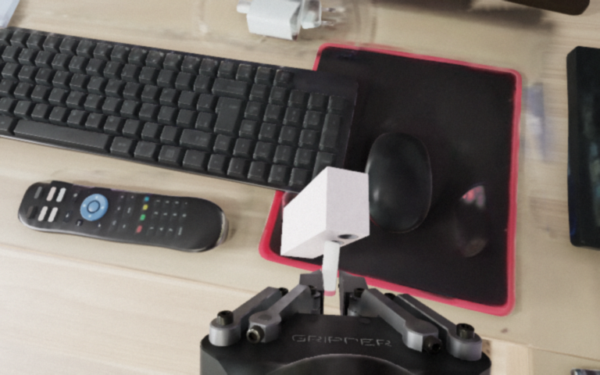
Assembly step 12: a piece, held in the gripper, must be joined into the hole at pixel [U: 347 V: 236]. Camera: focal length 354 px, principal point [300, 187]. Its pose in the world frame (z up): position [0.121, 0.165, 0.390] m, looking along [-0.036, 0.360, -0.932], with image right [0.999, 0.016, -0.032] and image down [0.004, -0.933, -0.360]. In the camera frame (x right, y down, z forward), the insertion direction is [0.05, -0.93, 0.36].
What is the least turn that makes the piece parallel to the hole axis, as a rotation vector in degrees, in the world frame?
[-15, 0, 4]
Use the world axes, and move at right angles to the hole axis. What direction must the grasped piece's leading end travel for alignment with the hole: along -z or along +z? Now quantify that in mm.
Unclear from this view: probably between 0.0 mm and 11.0 mm +z. A closer look or another angle would help.
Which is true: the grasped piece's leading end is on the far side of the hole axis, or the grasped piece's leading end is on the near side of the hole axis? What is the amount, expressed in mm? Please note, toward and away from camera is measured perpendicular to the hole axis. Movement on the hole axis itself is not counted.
Unclear from this view: somewhere between 2.0 mm to the near side and 10.0 mm to the far side. I'd look again from closer, or from another side.
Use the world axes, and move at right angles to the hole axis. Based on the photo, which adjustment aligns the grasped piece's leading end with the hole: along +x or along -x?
+x
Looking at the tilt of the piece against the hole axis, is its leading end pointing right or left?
Right
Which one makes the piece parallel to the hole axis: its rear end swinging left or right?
Right
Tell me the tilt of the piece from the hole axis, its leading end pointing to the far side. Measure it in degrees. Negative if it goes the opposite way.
-14.8
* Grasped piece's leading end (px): [332, 241]
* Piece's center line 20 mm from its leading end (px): [329, 272]
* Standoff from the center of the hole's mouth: 1.9 mm
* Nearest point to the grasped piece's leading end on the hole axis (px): [347, 239]
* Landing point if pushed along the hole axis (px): [332, 238]
